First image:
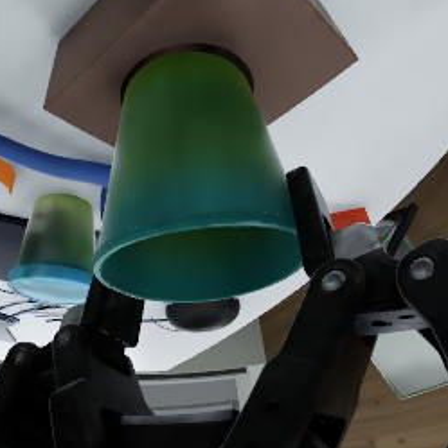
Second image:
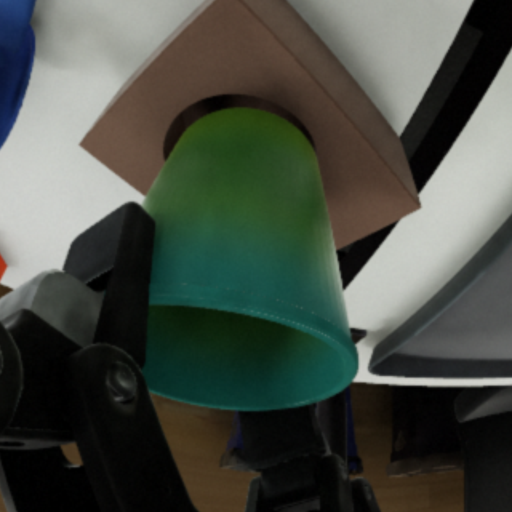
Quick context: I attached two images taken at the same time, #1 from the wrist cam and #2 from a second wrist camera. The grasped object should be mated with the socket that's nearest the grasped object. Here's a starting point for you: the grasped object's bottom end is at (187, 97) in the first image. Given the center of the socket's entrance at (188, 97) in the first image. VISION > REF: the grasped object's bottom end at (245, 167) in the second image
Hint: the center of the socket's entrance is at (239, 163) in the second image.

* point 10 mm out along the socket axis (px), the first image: (190, 113)
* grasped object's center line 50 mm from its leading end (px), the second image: (227, 282)
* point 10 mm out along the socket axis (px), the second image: (235, 180)
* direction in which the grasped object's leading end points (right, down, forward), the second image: [0.08, -0.64, 0.77]
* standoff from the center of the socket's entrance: 3 mm
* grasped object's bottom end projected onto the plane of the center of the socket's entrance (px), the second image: (246, 162)
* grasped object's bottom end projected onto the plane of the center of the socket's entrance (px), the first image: (186, 92)
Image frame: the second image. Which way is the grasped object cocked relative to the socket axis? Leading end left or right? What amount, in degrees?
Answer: 0 deg
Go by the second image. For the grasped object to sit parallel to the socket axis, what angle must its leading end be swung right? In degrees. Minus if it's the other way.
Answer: 0
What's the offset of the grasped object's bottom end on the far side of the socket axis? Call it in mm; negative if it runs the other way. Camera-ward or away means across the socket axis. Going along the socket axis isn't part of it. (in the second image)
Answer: -1
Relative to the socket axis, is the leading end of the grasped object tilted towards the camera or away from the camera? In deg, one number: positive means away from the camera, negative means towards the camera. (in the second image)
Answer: 1
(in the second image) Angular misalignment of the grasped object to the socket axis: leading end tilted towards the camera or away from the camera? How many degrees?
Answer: away, 1 deg
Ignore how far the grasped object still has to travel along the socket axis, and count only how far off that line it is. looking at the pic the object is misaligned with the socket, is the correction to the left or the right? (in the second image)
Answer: to the left
